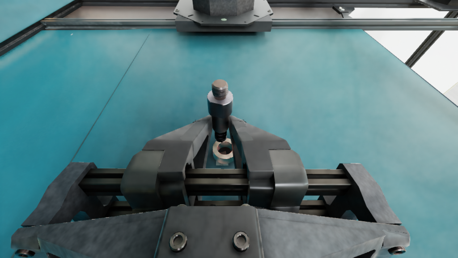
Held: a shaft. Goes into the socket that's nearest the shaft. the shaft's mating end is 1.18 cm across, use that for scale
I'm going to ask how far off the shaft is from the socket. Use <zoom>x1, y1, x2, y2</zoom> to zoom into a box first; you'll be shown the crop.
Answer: <zoom>170, 90, 270, 190</zoom>
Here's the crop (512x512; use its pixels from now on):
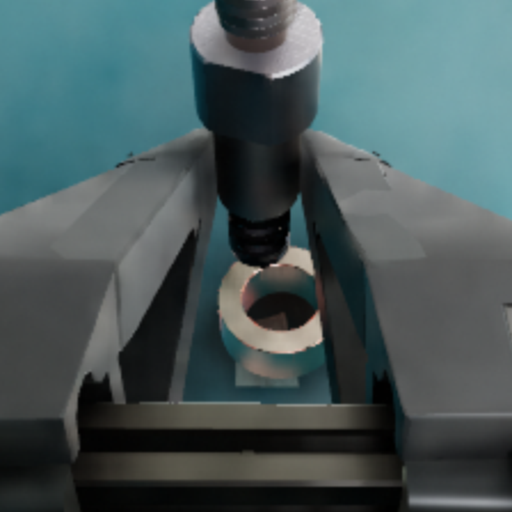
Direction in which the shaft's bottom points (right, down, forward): [-0.03, 0.62, 0.78]
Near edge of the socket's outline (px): (282, 331)
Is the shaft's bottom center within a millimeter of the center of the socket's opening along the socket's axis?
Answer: No
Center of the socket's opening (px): (281, 297)
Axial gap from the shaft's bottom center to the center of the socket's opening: 5.5 mm
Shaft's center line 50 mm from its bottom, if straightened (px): (251, 54)
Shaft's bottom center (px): (260, 247)
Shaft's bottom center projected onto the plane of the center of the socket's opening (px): (260, 263)
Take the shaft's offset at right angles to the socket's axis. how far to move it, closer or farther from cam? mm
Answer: closer, 8.1 mm
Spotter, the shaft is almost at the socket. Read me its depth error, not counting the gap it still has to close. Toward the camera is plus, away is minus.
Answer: -8.1 mm
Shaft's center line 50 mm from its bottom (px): (257, 57)
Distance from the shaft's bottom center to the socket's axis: 8.9 mm
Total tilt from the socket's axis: 1°
